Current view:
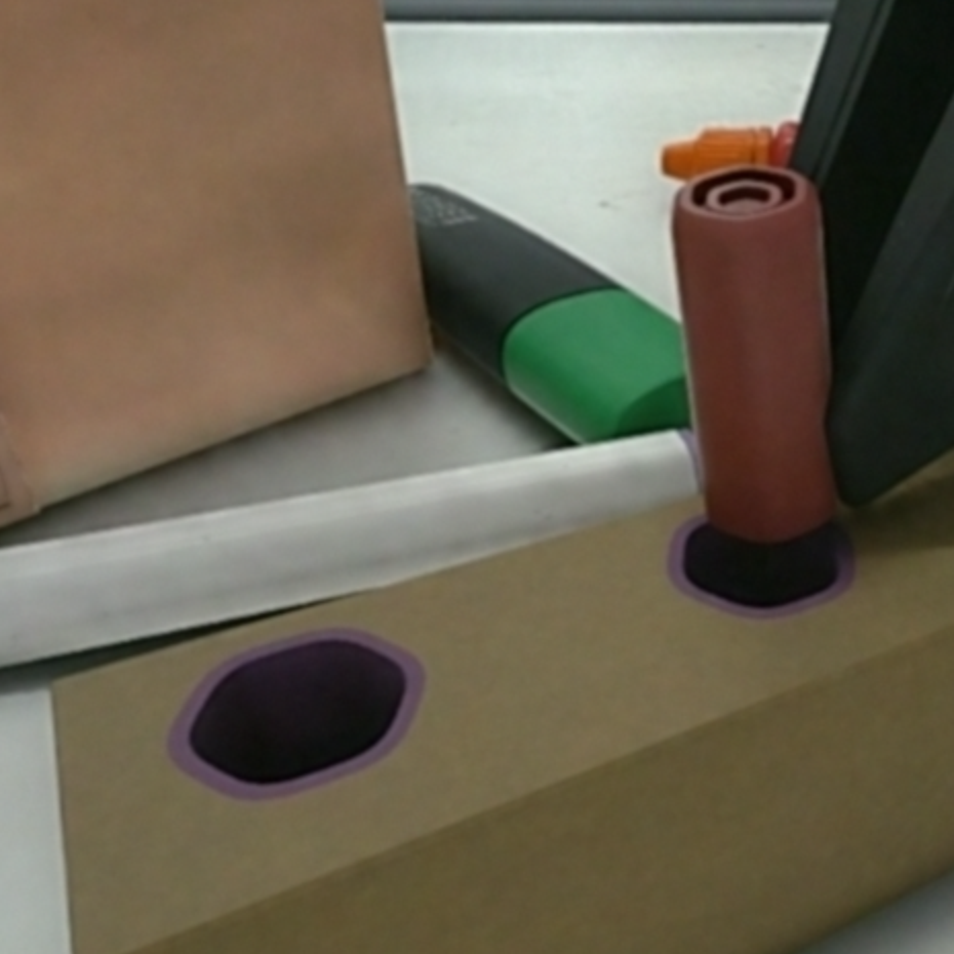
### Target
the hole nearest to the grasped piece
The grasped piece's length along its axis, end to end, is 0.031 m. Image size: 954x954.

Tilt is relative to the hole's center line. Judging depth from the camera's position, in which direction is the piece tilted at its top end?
Toward the camera's position
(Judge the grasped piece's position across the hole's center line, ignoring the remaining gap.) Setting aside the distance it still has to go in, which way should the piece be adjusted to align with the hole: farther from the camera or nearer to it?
Nearer
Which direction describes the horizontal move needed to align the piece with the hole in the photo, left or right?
Left
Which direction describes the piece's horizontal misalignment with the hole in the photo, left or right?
Right
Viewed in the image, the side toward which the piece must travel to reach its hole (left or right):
Left
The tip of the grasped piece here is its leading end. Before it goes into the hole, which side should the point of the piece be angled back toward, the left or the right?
It should be angled back toward the left.
